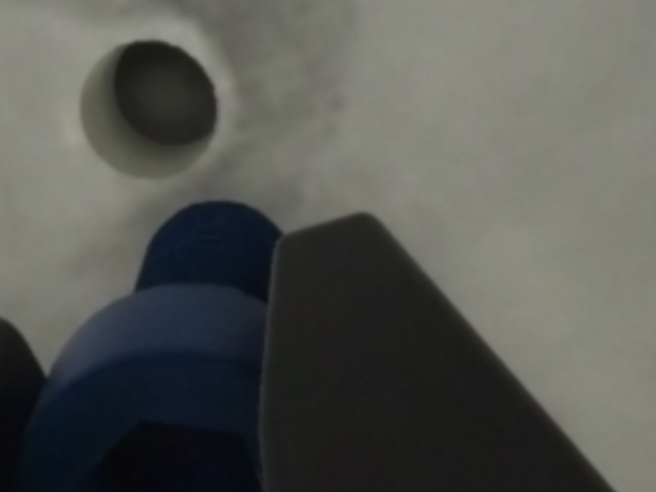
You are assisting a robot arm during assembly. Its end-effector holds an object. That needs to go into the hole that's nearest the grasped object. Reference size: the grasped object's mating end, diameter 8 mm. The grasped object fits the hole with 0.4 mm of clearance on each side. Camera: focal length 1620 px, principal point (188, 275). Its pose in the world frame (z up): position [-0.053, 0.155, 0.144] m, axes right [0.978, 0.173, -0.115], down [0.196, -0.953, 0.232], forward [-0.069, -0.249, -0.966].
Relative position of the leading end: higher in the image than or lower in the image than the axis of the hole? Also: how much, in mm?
Lower, 5.9 mm

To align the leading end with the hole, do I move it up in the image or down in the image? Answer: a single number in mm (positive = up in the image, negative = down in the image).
5.9

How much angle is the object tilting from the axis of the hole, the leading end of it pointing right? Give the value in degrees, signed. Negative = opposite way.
-2

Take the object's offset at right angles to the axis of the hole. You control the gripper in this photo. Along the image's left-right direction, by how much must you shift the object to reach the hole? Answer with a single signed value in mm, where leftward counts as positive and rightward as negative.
+6.6 mm

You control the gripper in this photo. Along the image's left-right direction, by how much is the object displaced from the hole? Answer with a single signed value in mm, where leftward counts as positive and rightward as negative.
-6.6 mm

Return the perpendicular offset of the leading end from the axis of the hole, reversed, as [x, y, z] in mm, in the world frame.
[-7.5, 4.7, 0.0]

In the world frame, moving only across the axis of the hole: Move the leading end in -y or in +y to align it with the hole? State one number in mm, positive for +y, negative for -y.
4.7

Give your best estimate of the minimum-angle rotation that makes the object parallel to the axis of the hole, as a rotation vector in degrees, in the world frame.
[-5, -3, 0]

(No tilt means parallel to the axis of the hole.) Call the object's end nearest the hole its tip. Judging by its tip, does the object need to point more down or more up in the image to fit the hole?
down

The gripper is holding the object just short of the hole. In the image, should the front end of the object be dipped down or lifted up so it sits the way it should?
down

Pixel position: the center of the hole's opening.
(148, 109)

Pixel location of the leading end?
(219, 269)

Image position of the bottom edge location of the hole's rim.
(148, 177)

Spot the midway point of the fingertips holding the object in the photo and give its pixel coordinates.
(163, 376)

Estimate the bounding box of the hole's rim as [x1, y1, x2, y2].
[81, 41, 216, 176]

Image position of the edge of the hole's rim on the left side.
(80, 108)

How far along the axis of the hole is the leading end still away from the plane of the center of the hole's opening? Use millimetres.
Can't tell exactly from nearly end-on: about 11 to 23 mm. A side view would settle it.

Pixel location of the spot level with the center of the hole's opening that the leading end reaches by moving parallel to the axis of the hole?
(248, 200)

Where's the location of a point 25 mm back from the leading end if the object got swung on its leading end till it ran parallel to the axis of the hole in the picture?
(158, 416)

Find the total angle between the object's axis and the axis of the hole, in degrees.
6°
